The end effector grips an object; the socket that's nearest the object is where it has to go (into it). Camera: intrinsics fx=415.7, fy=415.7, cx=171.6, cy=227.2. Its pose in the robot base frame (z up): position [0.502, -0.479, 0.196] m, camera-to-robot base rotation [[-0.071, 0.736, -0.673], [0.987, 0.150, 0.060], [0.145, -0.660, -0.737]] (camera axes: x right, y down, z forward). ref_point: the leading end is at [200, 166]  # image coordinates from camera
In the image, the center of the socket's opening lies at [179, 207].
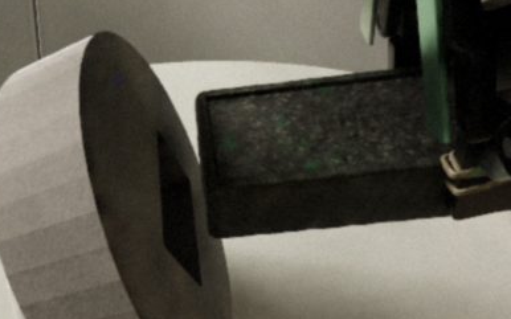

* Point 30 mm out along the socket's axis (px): [261, 182]
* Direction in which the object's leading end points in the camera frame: [-0.99, 0.10, 0.06]
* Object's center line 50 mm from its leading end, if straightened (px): [336, 120]
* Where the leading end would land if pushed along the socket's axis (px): [178, 173]
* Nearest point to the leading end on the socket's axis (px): [203, 199]
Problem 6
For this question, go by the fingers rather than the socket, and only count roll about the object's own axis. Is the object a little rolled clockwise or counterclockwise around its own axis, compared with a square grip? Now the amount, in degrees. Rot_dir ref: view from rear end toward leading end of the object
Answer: Counterclockwise, 8°
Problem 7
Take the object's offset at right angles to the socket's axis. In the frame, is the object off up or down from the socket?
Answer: up
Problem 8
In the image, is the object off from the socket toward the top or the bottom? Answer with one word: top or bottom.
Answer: top
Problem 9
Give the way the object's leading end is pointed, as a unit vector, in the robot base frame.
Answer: [0.11, -0.96, -0.25]
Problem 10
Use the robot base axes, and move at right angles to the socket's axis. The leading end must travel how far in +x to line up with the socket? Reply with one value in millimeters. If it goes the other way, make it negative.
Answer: +18.0
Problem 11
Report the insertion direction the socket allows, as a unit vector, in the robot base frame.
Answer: [0.06, -0.85, -0.53]
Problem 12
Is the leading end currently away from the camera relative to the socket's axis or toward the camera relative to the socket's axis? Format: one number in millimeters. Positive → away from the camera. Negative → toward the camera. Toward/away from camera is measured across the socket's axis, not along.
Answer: +13.4
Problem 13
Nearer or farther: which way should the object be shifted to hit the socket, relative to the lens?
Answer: Nearer
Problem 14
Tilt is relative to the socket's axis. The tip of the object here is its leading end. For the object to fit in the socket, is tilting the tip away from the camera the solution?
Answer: Yes
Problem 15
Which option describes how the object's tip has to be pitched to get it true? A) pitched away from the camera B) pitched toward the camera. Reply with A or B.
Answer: A
